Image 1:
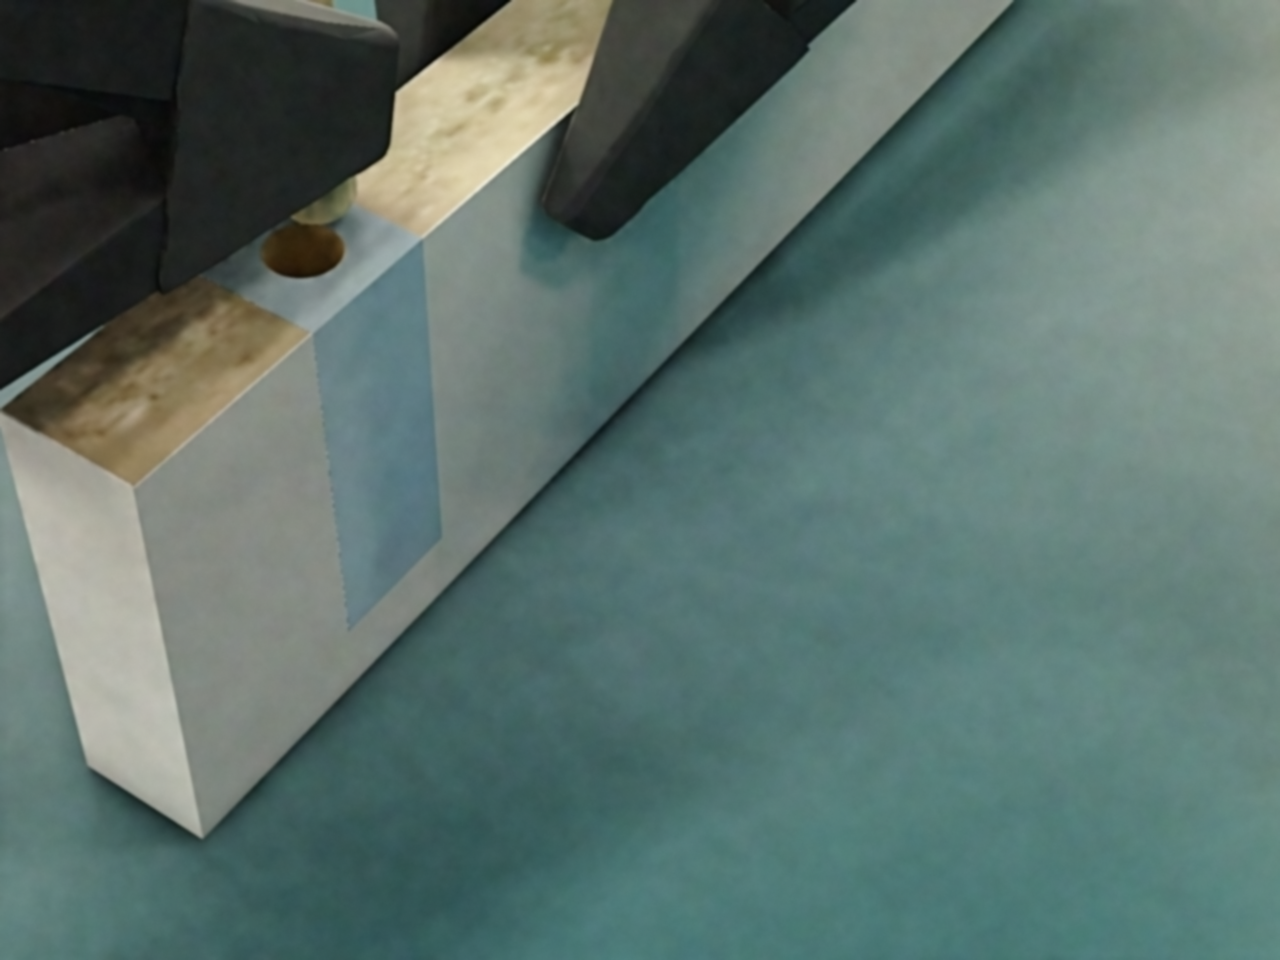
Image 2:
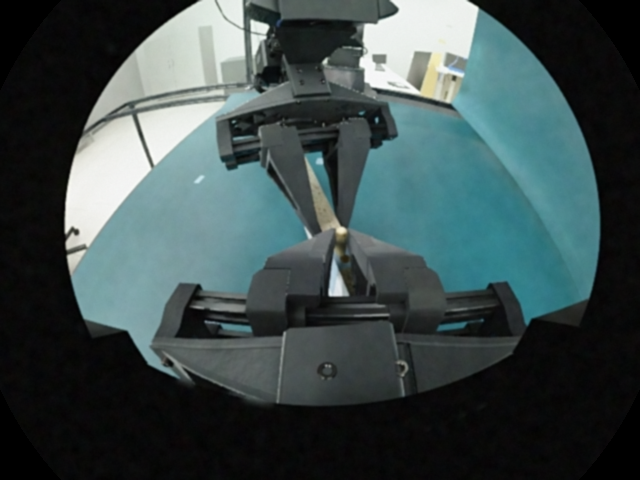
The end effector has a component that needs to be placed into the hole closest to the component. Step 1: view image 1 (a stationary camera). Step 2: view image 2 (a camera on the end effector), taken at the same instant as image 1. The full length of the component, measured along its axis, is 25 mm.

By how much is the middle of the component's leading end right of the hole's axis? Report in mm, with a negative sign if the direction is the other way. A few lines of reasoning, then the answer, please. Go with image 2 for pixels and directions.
Lower end at [340, 252], hole at [345, 258]
Gap along the axis ≈ 1.6 mm
Pushed straight in, it lands at [340, 254]
Its miss has a component of 5.4 px left
Scale that way ≈ 1.33 px/mm
Offset = 5.4 / 1.33 = 4.1 mm
Answer: -4.1
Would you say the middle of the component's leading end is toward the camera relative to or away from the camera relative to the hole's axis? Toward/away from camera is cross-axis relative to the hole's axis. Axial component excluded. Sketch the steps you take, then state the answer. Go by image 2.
Image 2: lower end at [340, 252], hole at [345, 258]
Image 1: lower end at [318, 204], hole at [303, 250]
Let g be the gap along the axis, d the offset away from image 2's camera, and s the offset to the right in image 2
s ≈ -4.1 mm
In image 2 it looks 3.5 mm out along the axis: 0.6 g + 0.8 d + 0.01 s = 3.5
In image 1 it looks 1.9 mm across the axis (right is positive): 0.95 d + 0.31 s = 1.9
Solving: g = 1.5 mm, d = 3.3 mm
Answer: away
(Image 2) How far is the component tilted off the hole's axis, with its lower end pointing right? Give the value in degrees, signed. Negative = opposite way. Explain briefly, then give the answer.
Lower end at [340, 252]
20 mm back along its center line: [341, 235]
If it were straight, that would be at [343, 235]
The difference has a component of 2.0 px left
At about 1.46 px/mm, that's 2.0 / 1.46 = 1.4 mm
Its rear end leans asin(1.4 / 20) = 4° that way, so its lower end points right
Answer: 4
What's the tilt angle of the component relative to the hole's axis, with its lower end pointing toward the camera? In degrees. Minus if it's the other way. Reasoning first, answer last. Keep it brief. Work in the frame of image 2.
If it were straight, the component would be seen about 38° from end-on
It's seen about 37° from end-on
Its rear end leans 38 - 37 = 1° toward the camera, so its lower end points away from the camera
Answer: -1
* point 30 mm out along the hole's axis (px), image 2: [350, 231]
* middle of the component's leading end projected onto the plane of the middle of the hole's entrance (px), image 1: [319, 216]
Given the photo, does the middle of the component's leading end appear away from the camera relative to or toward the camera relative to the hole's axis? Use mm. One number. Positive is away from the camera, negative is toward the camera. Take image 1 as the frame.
4.9
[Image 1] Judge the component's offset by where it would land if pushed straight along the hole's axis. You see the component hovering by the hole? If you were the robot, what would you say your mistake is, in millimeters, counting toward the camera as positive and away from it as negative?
-4.9 mm
